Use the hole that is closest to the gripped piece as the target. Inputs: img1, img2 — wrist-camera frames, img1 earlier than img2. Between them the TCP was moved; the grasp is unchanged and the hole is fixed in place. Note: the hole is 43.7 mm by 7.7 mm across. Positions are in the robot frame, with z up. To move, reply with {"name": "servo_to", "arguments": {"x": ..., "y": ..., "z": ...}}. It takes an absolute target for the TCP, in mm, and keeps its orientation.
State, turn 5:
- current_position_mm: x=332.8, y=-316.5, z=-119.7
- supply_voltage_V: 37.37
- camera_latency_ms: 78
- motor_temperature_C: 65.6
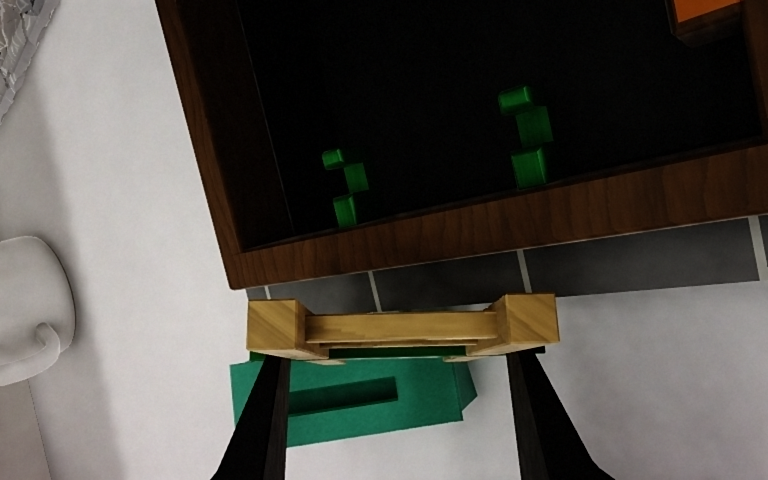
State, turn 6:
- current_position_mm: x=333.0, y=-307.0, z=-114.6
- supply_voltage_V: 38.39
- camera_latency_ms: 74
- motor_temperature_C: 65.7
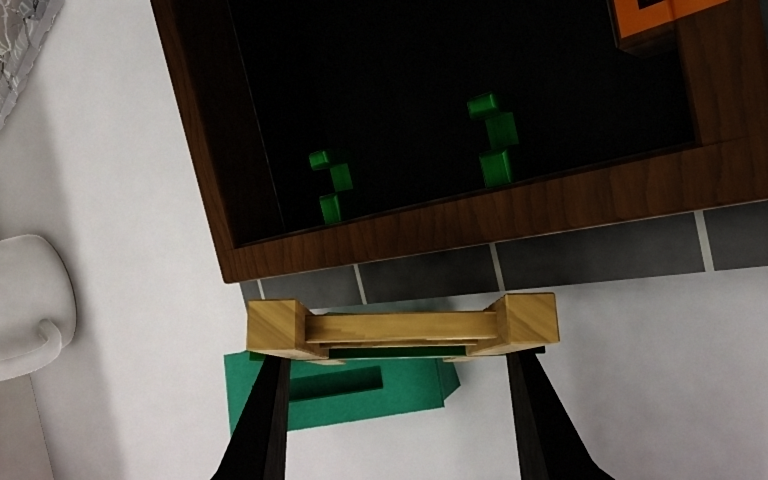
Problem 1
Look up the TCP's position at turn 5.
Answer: x=332.8, y=-316.5, z=-119.7
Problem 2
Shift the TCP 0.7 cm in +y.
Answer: {"name": "servo_to", "arguments": {"x": 333.0, "y": -300.0, "z": -114.6}}
